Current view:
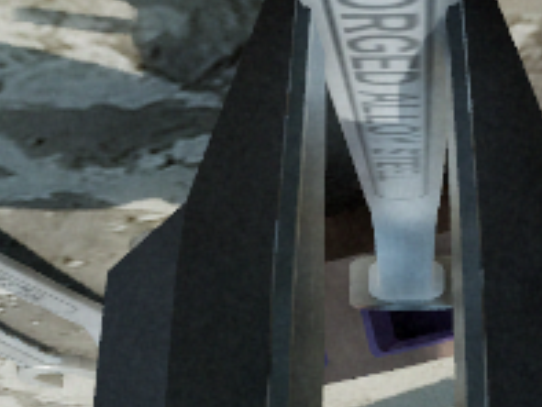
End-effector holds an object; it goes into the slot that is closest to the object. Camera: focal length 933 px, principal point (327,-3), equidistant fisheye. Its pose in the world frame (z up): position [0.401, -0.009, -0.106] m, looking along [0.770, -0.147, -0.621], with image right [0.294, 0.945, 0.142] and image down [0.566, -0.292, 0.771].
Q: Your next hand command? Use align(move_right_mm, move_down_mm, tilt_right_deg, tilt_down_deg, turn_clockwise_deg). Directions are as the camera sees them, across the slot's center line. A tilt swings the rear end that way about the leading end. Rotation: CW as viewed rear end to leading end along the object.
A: align(1.4, 8.7, -8, 7, -13)

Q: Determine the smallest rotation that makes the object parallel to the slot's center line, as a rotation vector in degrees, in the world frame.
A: [3, 5, 9]

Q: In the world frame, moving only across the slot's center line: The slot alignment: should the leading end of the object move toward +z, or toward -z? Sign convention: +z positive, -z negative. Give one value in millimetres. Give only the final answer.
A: 8.2

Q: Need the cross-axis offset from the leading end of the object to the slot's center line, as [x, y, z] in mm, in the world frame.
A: [3.1, -0.8, 8.2]
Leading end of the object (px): (407,287)
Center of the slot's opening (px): (424,316)
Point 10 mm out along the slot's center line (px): (419,319)
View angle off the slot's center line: 8 degrees
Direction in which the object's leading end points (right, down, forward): [0.09, 0.38, 0.92]
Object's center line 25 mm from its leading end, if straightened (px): (390,293)
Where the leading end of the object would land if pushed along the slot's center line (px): (419,284)
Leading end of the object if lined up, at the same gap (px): (413,323)
